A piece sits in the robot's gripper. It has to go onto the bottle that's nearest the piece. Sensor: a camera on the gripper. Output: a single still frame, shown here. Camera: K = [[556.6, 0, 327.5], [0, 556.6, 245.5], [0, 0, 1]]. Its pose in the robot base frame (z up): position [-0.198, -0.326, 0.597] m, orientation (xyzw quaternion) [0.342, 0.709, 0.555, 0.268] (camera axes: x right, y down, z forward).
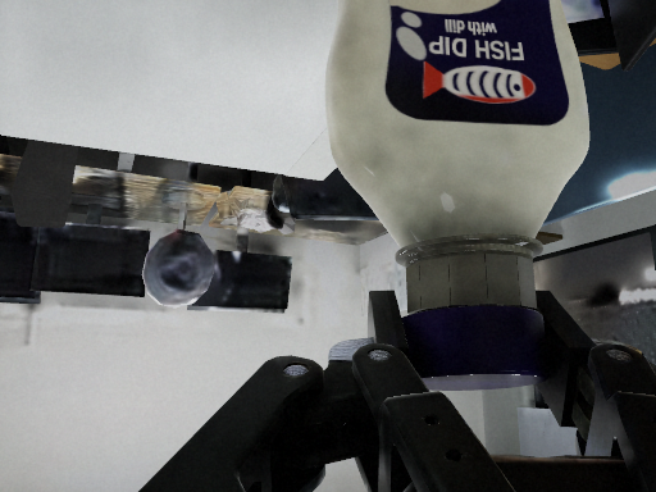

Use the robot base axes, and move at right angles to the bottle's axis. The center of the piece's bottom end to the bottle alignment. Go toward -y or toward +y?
+y
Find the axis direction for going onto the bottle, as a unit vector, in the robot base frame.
[0.00, 0.00, -1.00]
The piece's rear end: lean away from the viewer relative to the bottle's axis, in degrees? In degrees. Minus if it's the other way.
-6
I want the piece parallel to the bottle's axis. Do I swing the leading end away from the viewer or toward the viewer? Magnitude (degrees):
toward, 6°
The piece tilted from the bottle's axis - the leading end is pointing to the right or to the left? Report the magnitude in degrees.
left, 1°
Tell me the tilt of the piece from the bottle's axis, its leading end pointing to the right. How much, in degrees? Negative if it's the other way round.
-1
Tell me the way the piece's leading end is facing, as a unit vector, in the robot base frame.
[0.08, 0.07, -0.99]
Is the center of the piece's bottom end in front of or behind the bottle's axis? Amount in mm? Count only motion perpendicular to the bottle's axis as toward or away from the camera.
Hard to tell from this view: probably between 11 mm in front and 2 mm behind. I'd look again from closer, or from another side.
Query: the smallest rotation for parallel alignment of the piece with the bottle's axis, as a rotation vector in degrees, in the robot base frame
[-4, 5, 0]
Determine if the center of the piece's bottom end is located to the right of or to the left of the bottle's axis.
left
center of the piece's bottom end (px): [464, 321]
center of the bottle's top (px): [471, 313]
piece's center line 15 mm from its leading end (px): [469, 376]
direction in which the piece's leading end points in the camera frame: [0.00, -0.94, 0.34]
